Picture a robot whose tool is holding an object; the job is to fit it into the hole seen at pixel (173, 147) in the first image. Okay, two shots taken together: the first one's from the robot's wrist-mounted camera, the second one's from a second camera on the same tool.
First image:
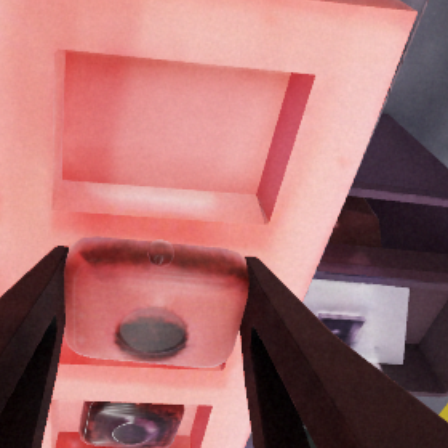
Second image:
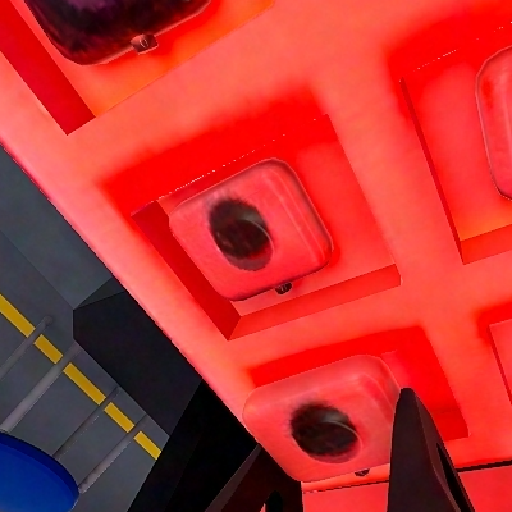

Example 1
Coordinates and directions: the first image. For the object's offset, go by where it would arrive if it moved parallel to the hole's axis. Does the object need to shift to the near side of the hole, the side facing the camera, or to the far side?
near
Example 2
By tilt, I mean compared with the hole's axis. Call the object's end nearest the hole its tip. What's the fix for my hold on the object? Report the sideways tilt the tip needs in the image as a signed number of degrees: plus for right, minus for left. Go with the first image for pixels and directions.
-3°
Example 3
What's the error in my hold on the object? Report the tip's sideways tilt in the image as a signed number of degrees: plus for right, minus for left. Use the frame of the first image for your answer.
3°
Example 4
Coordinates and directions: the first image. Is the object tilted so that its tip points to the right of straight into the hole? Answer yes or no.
yes
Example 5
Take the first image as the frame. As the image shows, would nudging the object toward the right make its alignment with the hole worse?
No
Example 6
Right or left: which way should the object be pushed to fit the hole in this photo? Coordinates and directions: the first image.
It should be pushed to the right.
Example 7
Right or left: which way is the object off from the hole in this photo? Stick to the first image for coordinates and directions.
It's off to the left.
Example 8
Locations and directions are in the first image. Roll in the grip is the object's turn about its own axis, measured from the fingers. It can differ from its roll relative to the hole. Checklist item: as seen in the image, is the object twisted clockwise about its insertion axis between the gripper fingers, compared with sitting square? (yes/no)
Yes
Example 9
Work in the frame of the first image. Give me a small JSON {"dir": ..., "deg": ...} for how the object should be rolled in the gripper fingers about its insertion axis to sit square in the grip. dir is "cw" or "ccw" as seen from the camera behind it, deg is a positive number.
{"dir": "ccw", "deg": 3}
